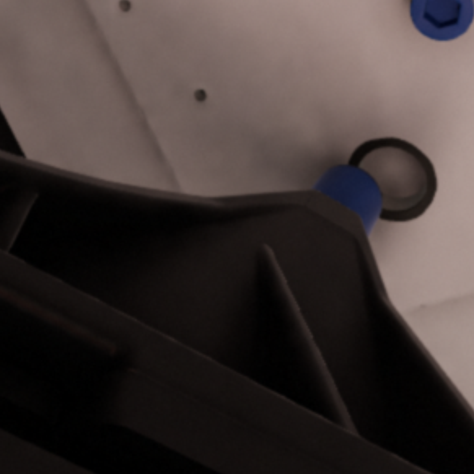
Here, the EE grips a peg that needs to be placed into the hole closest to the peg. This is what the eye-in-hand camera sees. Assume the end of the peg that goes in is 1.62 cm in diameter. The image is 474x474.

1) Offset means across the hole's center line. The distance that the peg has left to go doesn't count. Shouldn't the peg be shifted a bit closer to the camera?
Yes
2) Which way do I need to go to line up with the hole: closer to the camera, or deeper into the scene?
Closer to the camera.
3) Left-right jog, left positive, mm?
-7.9 mm
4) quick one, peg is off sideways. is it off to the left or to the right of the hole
to the left
